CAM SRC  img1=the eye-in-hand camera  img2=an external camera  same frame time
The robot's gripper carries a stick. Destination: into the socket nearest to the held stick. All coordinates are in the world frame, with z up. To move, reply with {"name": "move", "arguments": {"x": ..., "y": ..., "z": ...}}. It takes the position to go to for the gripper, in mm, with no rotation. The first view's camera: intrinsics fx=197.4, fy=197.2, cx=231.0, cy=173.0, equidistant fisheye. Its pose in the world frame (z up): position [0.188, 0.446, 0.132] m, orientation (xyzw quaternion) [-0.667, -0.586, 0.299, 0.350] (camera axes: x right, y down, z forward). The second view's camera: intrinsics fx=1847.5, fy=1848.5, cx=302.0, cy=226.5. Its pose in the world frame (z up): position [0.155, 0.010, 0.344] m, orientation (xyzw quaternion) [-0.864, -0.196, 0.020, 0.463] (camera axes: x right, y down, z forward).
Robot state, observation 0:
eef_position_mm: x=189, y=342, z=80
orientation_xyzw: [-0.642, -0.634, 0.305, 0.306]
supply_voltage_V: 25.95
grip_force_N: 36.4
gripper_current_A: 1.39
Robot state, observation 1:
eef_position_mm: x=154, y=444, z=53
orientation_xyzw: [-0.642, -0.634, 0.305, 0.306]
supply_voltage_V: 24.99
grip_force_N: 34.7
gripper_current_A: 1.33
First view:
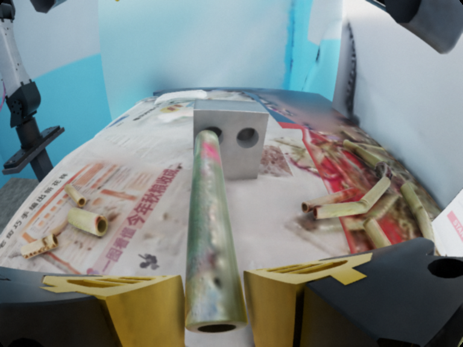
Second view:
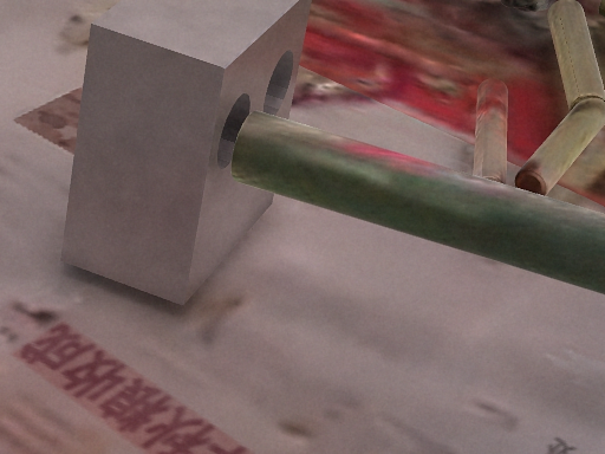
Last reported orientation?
[-0.642, -0.634, 0.305, 0.306]
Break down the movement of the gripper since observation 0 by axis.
x=-35, y=102, z=-27
